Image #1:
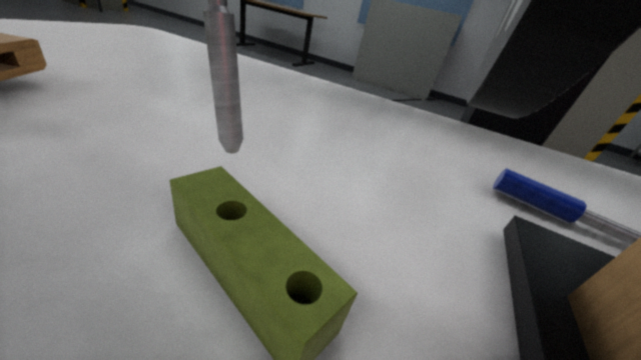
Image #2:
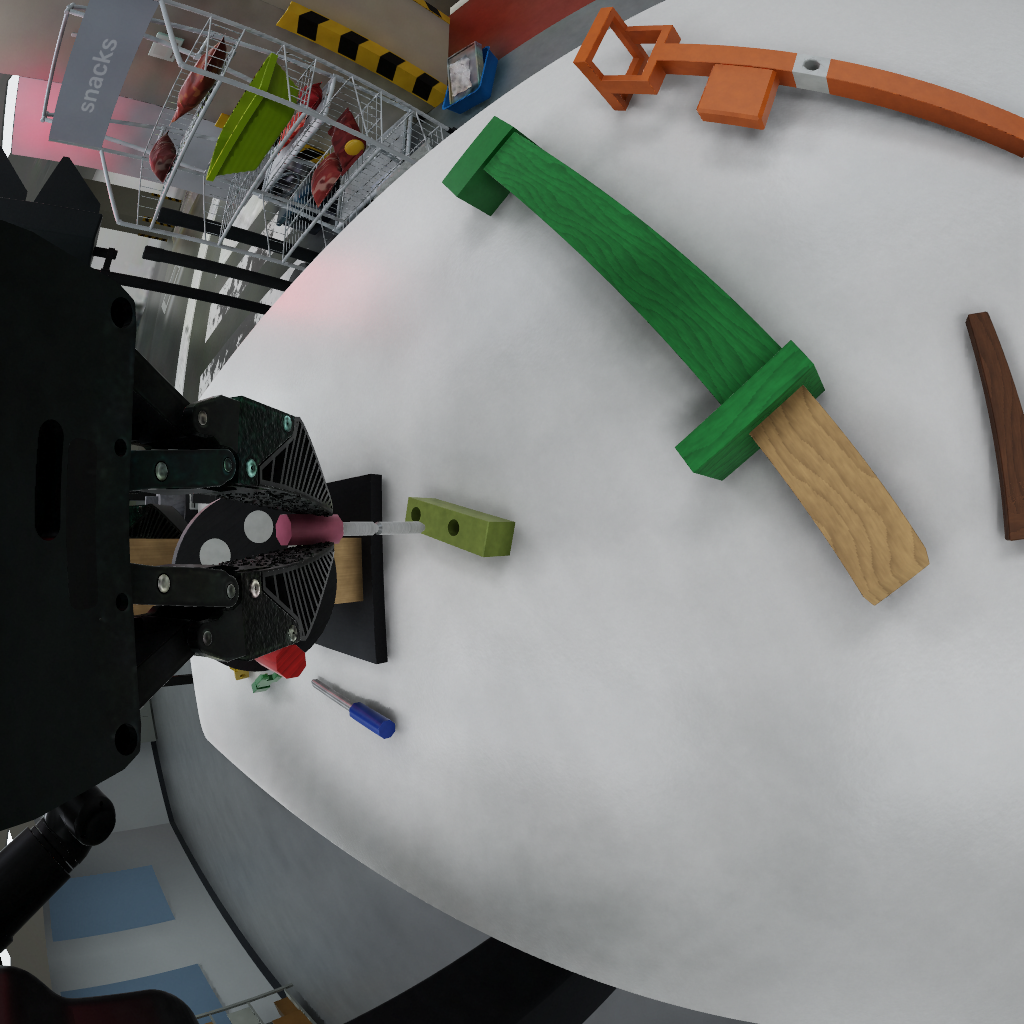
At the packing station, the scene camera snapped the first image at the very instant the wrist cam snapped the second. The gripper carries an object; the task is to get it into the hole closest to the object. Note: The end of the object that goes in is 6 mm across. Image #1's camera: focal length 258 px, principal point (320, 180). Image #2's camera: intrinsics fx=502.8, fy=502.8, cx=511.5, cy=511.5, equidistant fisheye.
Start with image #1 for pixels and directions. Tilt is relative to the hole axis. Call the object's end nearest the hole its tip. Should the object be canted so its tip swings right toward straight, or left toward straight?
Left
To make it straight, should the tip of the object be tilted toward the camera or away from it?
The tip should be tilted 7° away from the camera.
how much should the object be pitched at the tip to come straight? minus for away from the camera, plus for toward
-7°
